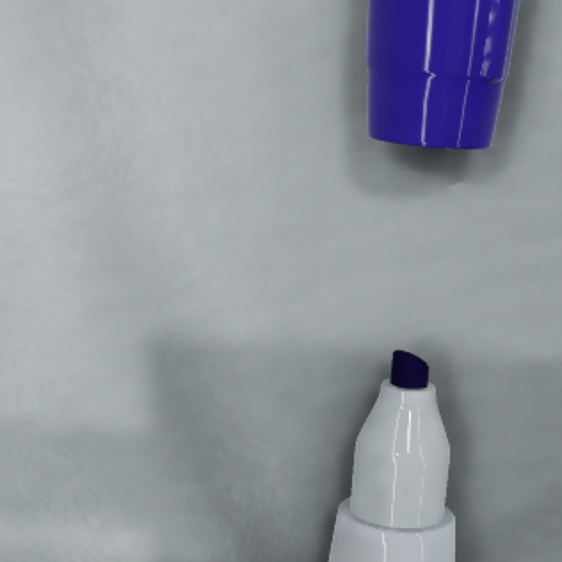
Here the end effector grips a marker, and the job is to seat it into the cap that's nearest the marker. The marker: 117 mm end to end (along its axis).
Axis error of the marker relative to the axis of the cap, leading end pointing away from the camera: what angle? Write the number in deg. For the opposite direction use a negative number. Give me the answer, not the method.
1
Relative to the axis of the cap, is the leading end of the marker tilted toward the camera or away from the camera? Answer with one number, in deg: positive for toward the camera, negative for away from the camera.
-1
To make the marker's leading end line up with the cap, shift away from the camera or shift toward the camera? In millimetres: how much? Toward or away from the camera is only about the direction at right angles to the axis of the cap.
Hard to tell from this view: probably between 4 mm toward and 6 mm away. A closer look or another angle would help.
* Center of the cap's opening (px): (429, 141)
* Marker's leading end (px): (407, 349)
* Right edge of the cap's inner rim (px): (483, 146)
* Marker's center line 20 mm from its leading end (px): (393, 500)
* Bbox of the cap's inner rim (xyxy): [375, 135, 482, 148]
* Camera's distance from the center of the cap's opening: 15.4 cm
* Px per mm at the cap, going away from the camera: 0.8
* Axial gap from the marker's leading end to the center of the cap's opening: 26 mm
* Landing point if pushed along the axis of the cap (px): (428, 140)
